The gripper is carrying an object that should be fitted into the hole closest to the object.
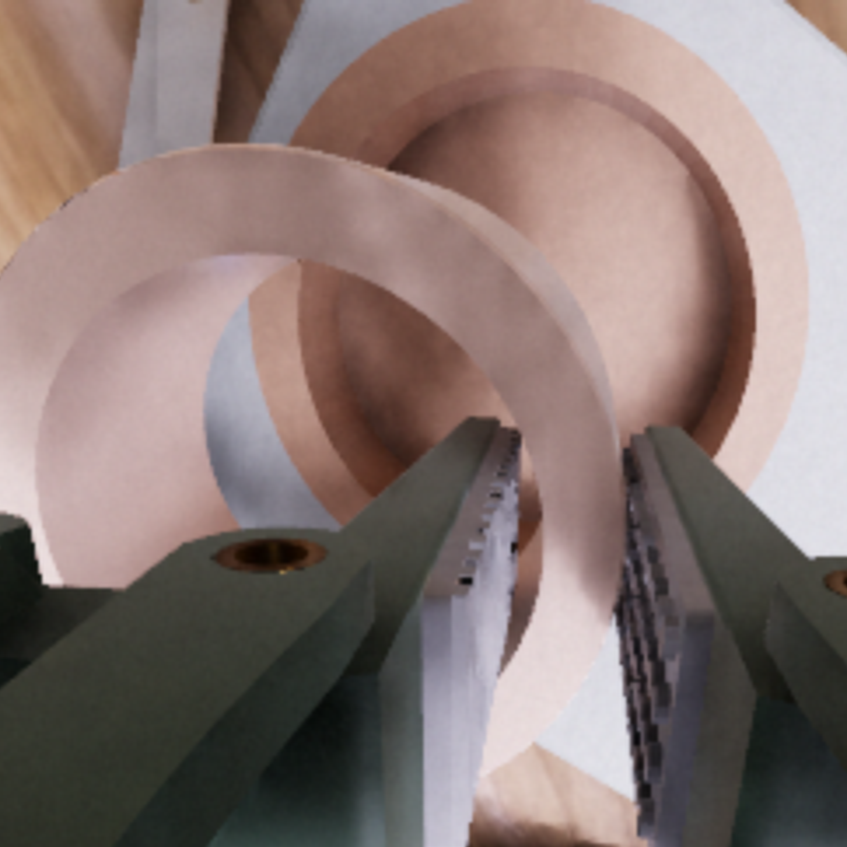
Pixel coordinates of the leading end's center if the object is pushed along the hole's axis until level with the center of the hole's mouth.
(401, 424)

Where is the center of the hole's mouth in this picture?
(522, 346)

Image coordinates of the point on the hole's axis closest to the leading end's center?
(514, 360)

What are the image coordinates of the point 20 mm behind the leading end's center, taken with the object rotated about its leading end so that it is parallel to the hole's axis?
(351, 476)

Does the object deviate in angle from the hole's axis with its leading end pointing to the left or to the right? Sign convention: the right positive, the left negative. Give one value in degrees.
0

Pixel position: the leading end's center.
(379, 446)

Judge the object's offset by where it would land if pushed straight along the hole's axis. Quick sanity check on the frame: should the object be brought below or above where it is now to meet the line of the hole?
Above

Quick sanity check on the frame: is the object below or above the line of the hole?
Below

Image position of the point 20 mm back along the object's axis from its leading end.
(350, 476)

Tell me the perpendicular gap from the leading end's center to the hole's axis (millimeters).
26.7
